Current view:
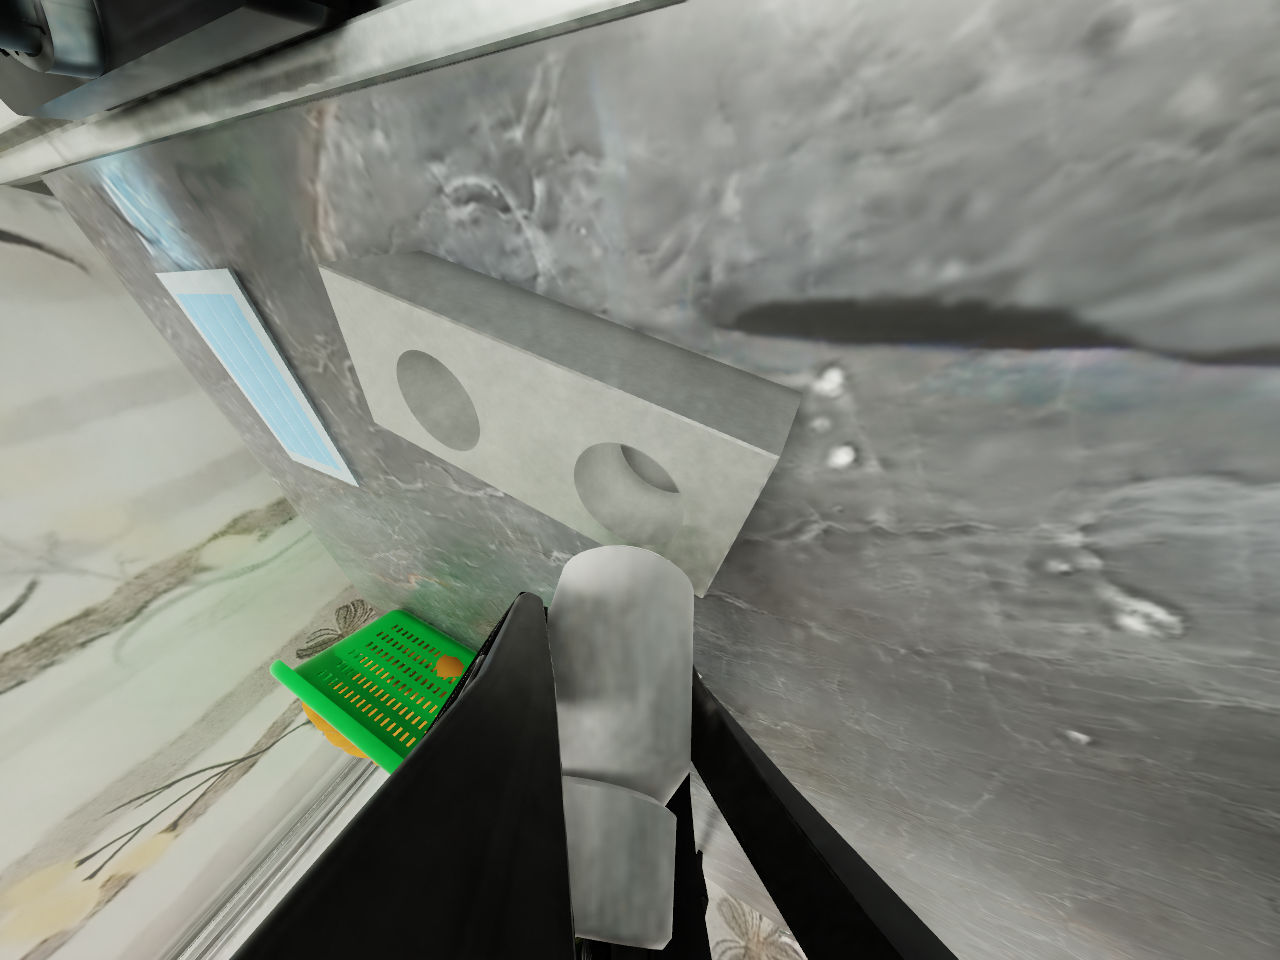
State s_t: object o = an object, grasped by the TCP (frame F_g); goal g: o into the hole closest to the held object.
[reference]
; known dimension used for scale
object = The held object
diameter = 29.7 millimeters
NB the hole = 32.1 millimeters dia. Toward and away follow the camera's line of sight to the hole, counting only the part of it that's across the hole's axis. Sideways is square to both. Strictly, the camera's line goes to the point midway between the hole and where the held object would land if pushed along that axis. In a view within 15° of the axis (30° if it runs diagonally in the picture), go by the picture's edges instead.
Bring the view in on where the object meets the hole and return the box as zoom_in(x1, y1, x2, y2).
zoom_in(210, 330, 840, 960)
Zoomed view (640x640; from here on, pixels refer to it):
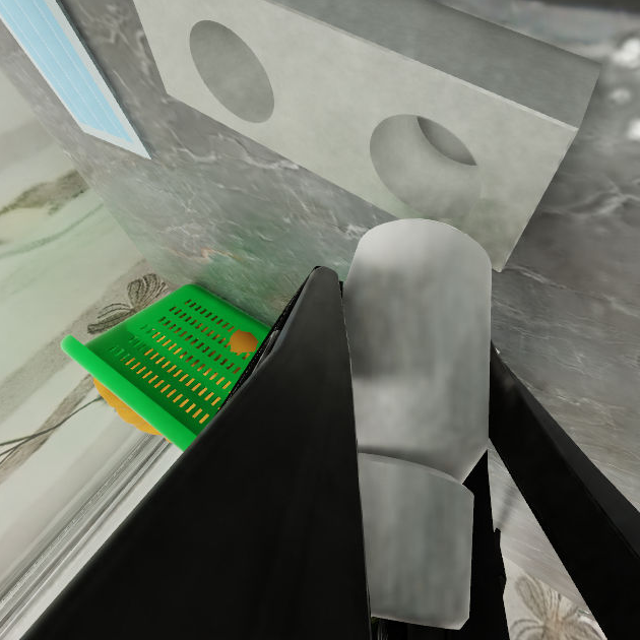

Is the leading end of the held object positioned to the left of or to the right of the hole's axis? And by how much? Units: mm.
Right, 12 mm
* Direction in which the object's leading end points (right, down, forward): [0.13, -0.64, 0.75]

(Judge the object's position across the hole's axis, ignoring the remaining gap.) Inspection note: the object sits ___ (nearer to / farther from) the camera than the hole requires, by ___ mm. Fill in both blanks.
Farther from, 3 mm

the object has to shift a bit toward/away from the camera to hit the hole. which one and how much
toward, 3 mm
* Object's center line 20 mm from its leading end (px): (408, 348)
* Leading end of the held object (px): (424, 256)
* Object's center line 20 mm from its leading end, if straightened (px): (374, 335)
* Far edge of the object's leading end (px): (402, 284)
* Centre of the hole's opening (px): (422, 170)

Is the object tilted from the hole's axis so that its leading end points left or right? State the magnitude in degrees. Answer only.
Left, 19 degrees

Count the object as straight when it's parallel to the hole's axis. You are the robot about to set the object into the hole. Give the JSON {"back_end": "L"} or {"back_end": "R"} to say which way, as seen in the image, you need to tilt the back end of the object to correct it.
{"back_end": "L"}
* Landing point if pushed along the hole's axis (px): (457, 204)
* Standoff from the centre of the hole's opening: 18 mm
